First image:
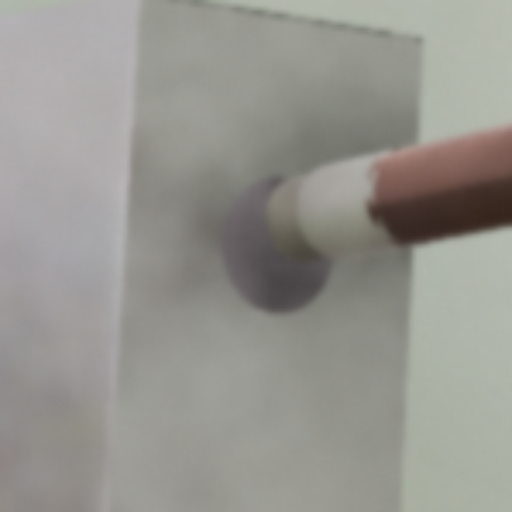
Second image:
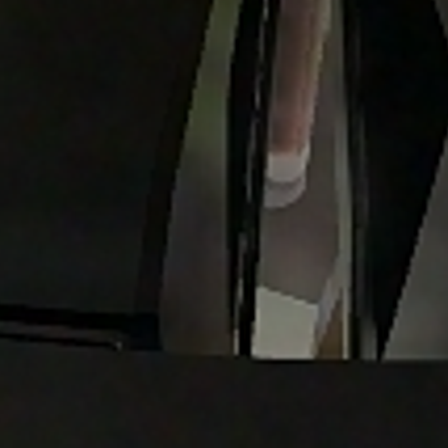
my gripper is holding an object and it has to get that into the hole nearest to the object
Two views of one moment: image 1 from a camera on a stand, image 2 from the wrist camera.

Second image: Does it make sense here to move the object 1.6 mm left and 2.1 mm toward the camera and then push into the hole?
No. That move goes the wrong way. Tilt the object's back end 4.9° away from the camera, pivoting on its leading end. Shift the object 1.6 mm left and 2.1 mm away from the camera. Then guide it straight in.
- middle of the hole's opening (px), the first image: (279, 245)
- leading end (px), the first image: (294, 221)
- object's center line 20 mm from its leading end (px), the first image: (445, 189)
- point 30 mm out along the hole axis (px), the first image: (510, 232)
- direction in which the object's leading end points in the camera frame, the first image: [-0.61, 0.14, 0.78]
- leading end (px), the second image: (281, 175)
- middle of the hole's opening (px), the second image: (271, 177)
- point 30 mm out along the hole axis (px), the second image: (279, 79)
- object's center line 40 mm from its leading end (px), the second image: (291, 53)
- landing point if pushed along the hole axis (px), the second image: (279, 189)
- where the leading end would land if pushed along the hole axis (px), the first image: (259, 223)
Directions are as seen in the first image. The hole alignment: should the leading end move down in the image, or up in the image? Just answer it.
down
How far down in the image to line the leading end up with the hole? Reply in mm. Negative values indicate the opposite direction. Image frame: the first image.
1.9
